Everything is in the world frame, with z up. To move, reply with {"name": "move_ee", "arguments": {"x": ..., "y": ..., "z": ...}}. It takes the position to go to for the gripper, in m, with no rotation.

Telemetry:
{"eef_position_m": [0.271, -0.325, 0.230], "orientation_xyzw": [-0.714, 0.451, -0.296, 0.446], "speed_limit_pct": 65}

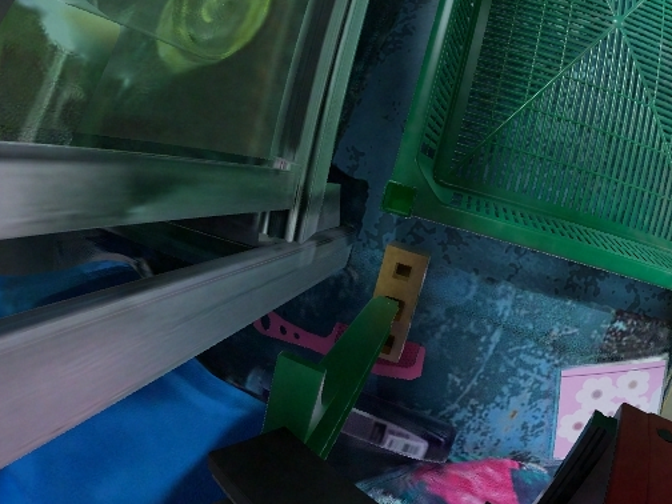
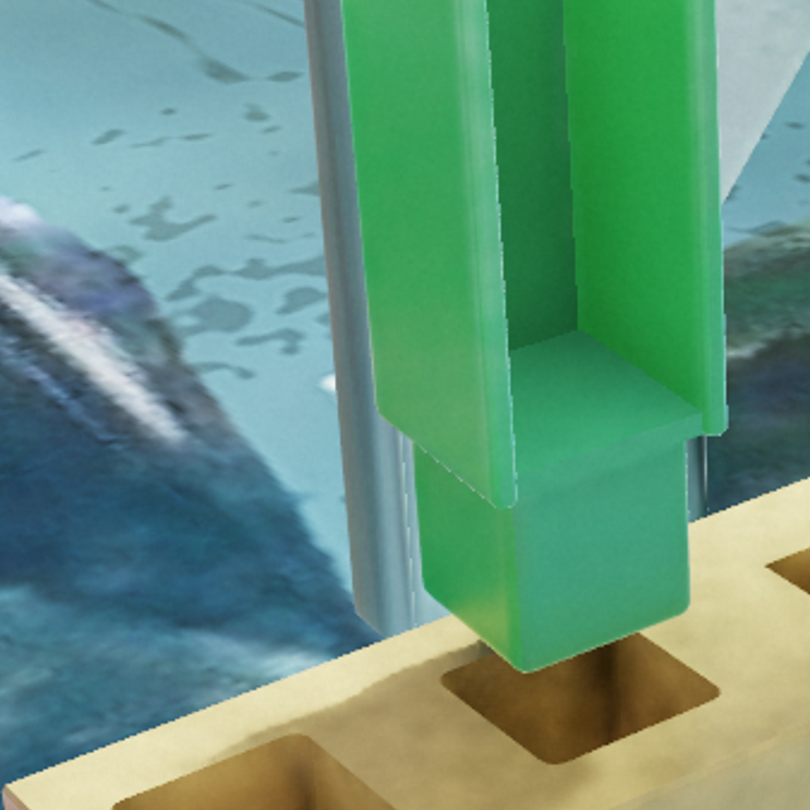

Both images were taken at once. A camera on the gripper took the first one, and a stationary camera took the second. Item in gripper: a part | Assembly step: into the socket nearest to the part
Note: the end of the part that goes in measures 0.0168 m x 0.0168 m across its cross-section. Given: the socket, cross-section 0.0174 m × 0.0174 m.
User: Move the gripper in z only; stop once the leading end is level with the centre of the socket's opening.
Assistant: {"name": "move_ee", "arguments": {"x": 0.271, "y": -0.325, "z": 0.225}}
